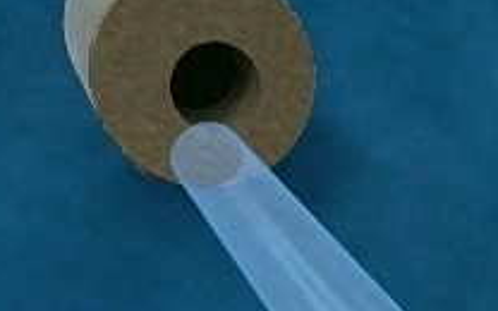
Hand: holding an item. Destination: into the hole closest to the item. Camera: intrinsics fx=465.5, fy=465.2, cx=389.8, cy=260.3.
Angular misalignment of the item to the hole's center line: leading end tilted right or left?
Left
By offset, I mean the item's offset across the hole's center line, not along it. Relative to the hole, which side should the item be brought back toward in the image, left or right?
Right
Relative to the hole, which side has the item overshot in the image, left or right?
Left
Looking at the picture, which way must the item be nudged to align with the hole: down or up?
Up
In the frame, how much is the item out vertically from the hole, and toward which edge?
6 mm, toward the bottom edge
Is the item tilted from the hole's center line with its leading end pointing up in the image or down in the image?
Up
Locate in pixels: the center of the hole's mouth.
[218, 89]
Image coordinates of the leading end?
[208, 156]
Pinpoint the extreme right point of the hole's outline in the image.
[260, 80]
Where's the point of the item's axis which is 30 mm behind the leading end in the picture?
[301, 272]
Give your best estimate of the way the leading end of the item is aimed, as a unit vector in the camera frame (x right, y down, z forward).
[-0.58, -0.57, 0.58]
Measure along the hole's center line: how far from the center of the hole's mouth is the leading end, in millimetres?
9 mm
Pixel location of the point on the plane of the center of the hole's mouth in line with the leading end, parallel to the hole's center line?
[190, 134]
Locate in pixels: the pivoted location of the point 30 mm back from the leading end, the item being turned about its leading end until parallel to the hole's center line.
[293, 266]
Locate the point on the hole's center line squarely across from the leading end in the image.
[238, 109]
